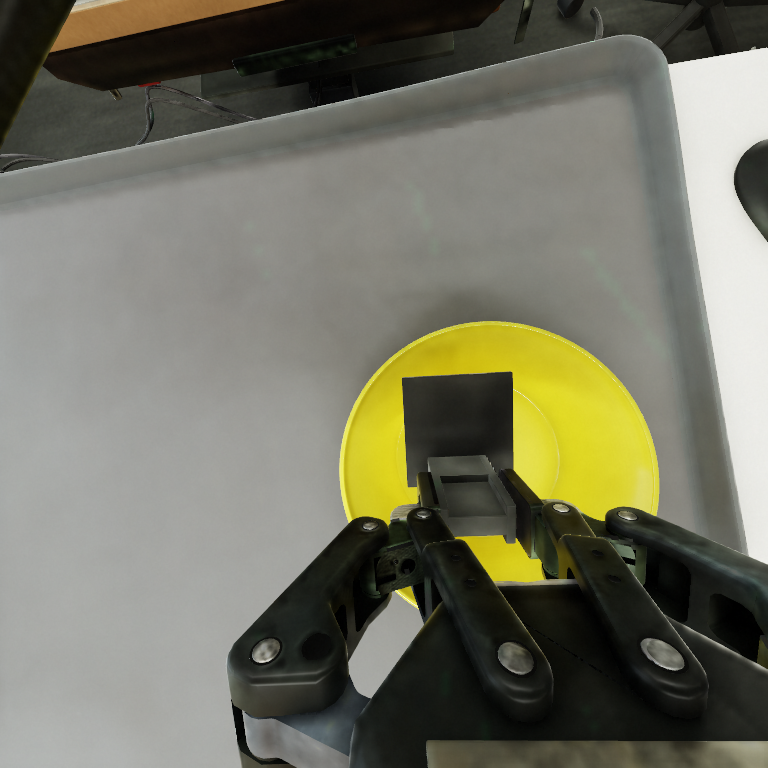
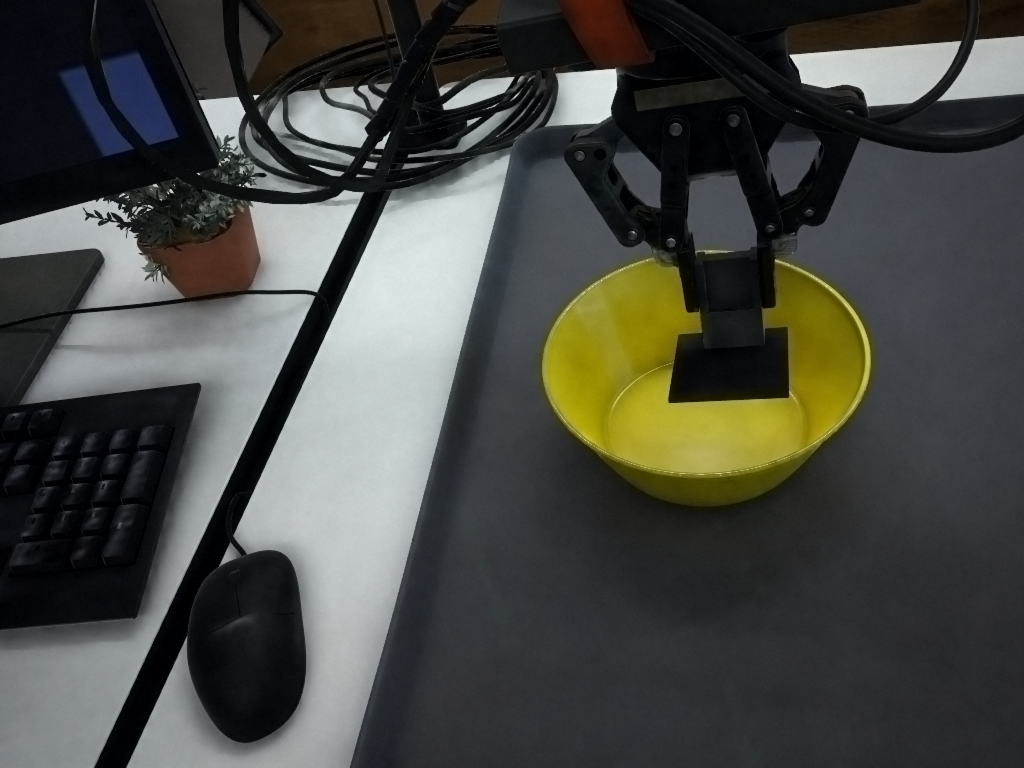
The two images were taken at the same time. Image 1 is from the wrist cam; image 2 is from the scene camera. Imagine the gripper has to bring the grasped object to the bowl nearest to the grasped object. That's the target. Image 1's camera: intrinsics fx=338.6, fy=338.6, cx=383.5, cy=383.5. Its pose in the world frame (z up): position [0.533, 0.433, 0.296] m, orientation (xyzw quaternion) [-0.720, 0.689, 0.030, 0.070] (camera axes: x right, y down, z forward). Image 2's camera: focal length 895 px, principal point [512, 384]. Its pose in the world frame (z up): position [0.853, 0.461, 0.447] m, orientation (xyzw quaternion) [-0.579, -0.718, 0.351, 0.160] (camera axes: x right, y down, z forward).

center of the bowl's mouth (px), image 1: [489, 474]
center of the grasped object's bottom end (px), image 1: [457, 428]
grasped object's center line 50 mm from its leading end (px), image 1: [478, 470]
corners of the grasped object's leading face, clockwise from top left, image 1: [401, 377], [511, 371], [509, 476], [407, 480]
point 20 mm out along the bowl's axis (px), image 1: [495, 482]
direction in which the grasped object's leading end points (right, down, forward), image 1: [0.03, -0.22, 0.98]
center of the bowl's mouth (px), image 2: [699, 349]
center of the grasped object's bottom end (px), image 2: [730, 370]
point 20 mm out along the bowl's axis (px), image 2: [698, 323]
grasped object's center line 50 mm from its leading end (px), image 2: [721, 282]
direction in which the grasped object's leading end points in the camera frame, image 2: [0.20, 0.86, 0.46]
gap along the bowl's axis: 1.18 cm
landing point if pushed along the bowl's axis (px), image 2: [730, 386]
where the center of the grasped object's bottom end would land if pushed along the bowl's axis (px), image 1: [455, 426]

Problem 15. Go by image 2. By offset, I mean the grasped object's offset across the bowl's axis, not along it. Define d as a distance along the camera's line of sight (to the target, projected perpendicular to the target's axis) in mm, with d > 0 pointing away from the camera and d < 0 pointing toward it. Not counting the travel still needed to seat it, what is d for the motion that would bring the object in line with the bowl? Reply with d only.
28.6

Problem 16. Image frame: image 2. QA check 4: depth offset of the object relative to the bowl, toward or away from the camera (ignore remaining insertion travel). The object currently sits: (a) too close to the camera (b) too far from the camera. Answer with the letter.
a

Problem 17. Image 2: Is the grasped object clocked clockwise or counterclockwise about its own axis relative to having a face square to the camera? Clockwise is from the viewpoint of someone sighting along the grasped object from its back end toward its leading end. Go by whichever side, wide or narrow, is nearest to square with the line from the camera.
clockwise

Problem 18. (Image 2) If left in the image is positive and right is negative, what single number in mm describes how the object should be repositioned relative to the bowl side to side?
+15.8 mm

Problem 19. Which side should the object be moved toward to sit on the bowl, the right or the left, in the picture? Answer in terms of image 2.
left

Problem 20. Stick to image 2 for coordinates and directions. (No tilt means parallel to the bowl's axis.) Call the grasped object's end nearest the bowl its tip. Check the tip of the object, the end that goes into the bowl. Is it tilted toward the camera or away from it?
Toward the camera

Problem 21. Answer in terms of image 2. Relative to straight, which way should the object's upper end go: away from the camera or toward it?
Its upper end should go toward the camera.

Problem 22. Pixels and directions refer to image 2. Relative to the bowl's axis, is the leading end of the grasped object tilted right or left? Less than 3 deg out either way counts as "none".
right

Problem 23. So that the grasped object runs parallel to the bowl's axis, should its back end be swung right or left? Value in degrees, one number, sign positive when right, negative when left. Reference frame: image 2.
4
